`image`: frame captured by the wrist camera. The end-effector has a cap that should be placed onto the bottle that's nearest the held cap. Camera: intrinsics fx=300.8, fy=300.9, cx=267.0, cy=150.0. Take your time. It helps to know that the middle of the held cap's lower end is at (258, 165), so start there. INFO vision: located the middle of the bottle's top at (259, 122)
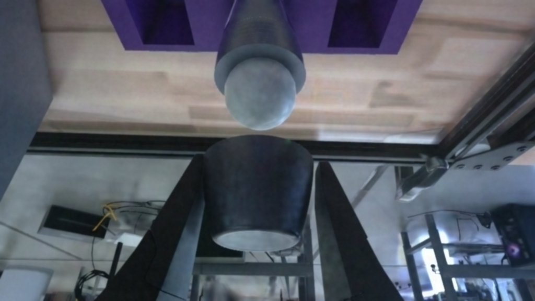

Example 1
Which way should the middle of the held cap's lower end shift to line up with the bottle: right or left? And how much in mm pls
0.2 mm left

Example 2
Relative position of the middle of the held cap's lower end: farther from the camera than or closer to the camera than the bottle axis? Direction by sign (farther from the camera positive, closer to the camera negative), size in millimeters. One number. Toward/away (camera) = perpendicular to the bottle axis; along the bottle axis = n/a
1.6

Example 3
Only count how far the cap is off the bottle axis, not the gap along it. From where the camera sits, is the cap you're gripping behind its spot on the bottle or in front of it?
Behind

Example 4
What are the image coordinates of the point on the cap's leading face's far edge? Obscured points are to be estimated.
(257, 188)

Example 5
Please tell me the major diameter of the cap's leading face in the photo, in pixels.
111

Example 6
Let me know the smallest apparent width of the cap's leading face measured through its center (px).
54

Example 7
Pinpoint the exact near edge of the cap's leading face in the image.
(259, 134)

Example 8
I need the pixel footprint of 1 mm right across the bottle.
2.3

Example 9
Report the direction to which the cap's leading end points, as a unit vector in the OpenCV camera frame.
[0.02, -0.85, 0.52]

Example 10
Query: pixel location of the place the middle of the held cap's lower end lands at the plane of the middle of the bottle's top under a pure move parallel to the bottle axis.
(259, 125)

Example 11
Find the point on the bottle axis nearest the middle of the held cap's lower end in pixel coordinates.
(258, 163)
